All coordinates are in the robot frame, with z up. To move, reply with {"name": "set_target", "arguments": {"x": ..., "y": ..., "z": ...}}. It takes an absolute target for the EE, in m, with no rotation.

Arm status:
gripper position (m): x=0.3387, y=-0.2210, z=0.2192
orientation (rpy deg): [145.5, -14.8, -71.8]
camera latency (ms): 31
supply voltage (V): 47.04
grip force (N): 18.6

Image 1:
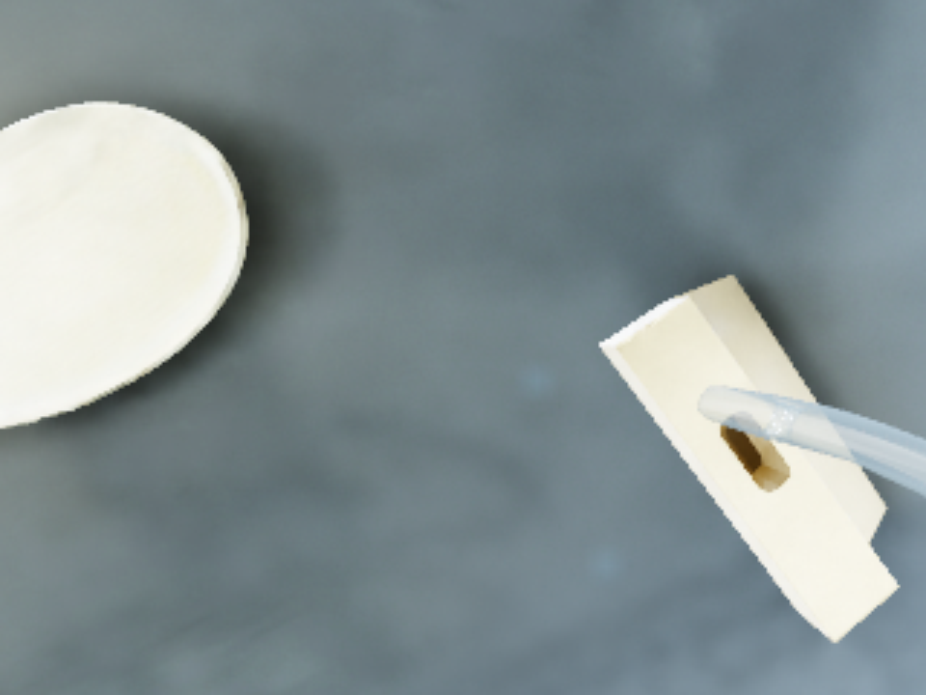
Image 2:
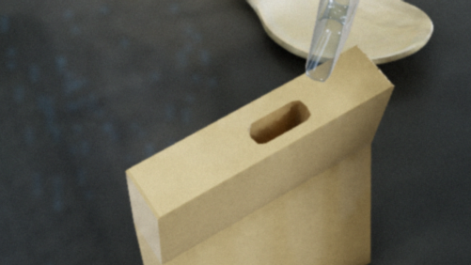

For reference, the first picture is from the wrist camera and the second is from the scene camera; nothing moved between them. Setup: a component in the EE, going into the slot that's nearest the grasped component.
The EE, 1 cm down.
{"name": "set_target", "arguments": {"x": 0.3387, "y": -0.2210, "z": 0.2092}}
